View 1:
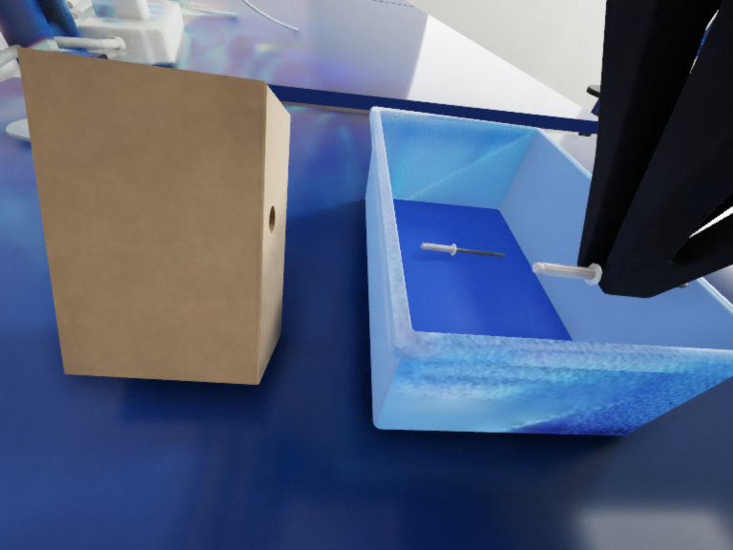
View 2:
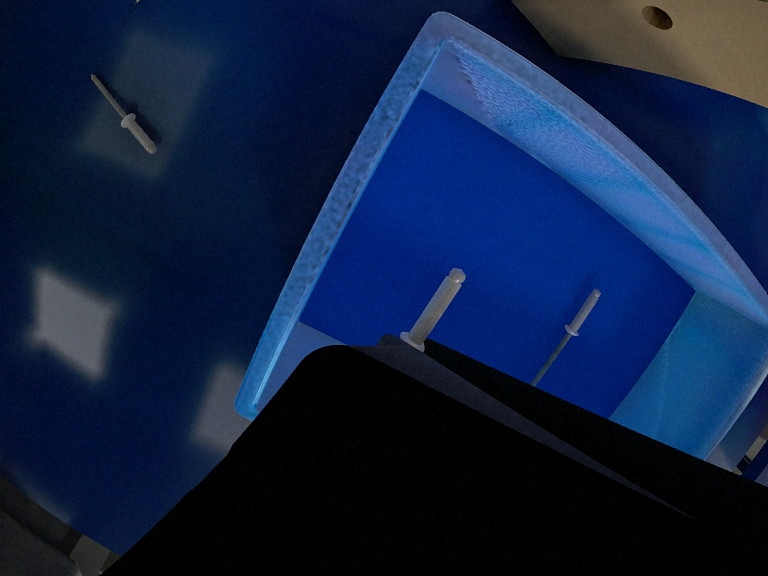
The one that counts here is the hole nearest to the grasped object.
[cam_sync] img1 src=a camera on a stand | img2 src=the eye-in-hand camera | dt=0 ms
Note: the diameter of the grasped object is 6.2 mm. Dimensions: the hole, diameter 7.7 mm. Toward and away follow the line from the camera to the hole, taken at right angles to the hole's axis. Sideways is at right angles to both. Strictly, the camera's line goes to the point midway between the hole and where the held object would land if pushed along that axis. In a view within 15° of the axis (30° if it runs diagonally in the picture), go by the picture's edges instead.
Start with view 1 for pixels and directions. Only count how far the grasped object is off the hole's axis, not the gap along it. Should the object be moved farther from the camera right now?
Yes

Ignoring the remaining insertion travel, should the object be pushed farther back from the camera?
Yes.

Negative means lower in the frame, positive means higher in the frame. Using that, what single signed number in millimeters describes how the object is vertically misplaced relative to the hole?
-6.0 mm

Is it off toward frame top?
No
